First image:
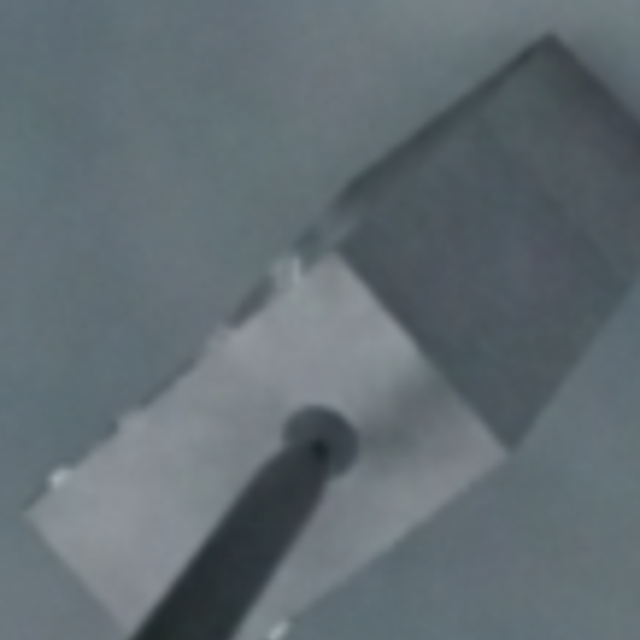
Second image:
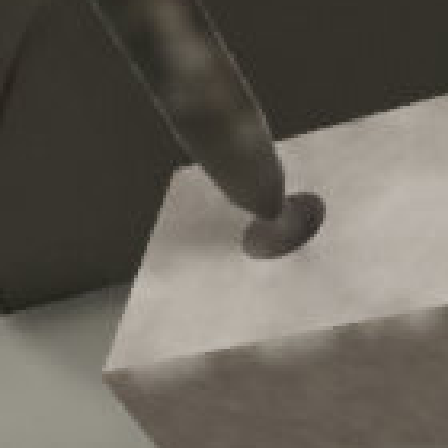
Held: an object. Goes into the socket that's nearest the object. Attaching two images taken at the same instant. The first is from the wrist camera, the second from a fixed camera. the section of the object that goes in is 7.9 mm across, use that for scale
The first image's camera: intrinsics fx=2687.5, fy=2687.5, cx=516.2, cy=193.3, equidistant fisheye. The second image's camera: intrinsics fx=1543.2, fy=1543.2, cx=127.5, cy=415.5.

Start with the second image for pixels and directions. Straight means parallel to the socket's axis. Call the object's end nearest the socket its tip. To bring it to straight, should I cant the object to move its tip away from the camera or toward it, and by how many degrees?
Tip away from the camera, 3°
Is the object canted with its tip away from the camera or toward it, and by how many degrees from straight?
Tip toward the camera, 3°
